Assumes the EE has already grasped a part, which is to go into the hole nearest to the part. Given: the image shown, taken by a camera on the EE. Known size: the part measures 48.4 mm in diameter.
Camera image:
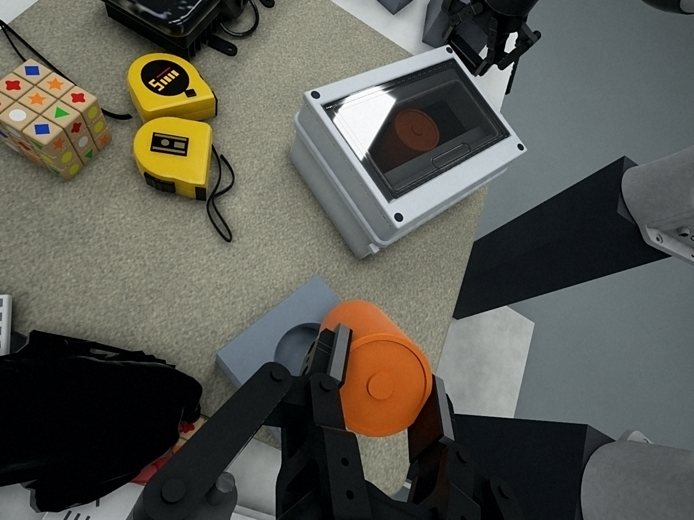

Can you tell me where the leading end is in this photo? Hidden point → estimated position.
(355, 336)

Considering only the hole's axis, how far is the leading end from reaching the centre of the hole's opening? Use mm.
Hard to tell when looking along the axis: roughly 25 to 54 mm. A side view would settle it.

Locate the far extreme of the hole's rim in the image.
(344, 347)

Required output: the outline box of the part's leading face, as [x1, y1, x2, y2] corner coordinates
[318, 300, 391, 372]

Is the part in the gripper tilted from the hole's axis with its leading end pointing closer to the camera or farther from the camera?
Farther

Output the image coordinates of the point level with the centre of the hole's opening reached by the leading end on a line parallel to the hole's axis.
(340, 342)

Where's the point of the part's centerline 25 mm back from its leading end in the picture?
(361, 348)

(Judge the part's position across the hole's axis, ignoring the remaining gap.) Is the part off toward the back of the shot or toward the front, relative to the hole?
Toward the back

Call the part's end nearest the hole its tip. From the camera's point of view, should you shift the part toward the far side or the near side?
The near side

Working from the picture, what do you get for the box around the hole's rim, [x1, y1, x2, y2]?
[274, 323, 346, 399]

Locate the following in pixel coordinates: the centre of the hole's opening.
(311, 359)

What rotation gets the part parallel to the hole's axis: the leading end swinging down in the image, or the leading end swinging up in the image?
Down

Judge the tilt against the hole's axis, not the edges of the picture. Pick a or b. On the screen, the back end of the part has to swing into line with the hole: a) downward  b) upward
b

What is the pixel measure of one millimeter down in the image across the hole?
1.4

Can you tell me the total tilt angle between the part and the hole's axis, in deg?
26
